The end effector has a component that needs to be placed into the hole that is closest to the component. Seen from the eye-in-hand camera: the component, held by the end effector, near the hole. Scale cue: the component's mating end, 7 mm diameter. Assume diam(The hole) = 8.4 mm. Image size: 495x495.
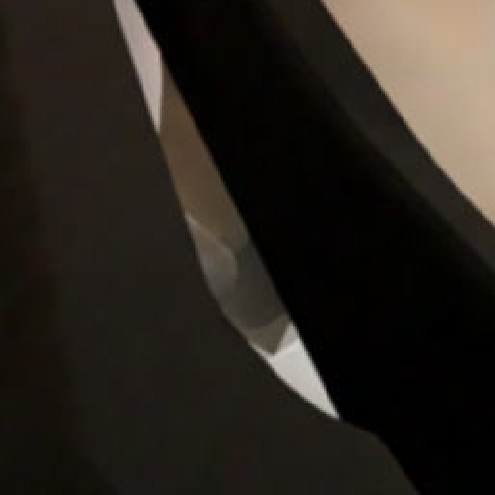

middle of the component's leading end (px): (196, 292)
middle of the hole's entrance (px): (268, 272)
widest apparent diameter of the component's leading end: 106 px
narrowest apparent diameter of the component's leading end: 60 px
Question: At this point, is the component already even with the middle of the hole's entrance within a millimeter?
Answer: yes
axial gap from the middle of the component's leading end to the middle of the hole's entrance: 0.5 mm
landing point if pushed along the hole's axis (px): (202, 296)
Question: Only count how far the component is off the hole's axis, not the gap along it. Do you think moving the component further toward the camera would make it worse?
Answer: No
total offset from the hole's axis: 5.9 mm
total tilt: 0°
